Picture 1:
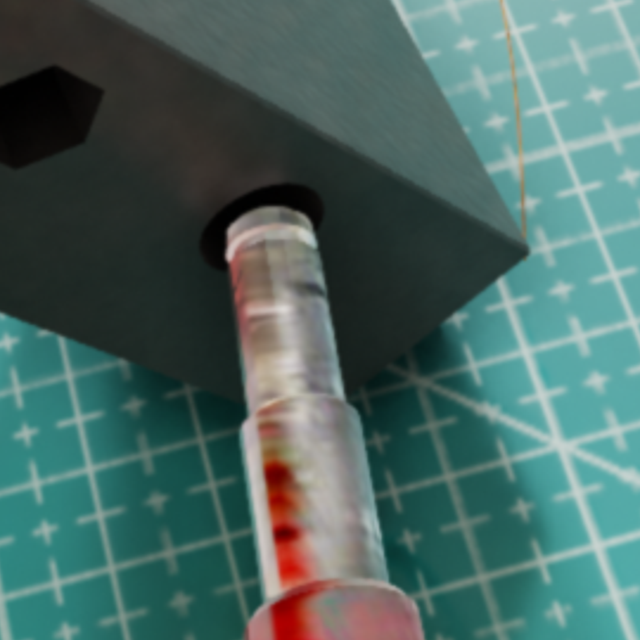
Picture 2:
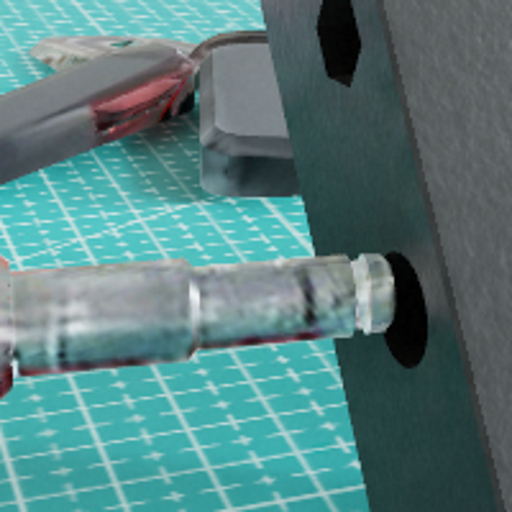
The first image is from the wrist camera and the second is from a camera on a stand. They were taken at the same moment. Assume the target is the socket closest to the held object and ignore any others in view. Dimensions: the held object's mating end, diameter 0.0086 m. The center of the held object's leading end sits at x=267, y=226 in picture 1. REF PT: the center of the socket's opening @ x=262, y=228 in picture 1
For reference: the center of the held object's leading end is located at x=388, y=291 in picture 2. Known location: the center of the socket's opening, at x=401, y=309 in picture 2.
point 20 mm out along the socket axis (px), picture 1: x=361, y=438
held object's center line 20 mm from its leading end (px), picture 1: x=304, y=457
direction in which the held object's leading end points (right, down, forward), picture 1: [-0.14, -0.81, 0.57]
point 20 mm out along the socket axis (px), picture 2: x=184, y=350
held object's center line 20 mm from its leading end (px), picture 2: x=157, y=311
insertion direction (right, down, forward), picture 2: [0.87, -0.05, 0.49]
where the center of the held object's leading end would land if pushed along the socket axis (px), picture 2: x=402, y=289
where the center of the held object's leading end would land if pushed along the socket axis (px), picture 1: x=261, y=213

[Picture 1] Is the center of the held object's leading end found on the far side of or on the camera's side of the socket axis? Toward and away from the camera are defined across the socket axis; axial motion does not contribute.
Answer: camera's side

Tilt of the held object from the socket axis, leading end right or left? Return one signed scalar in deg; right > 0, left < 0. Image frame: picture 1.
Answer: 13

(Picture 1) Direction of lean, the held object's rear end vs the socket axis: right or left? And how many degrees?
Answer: 13° left
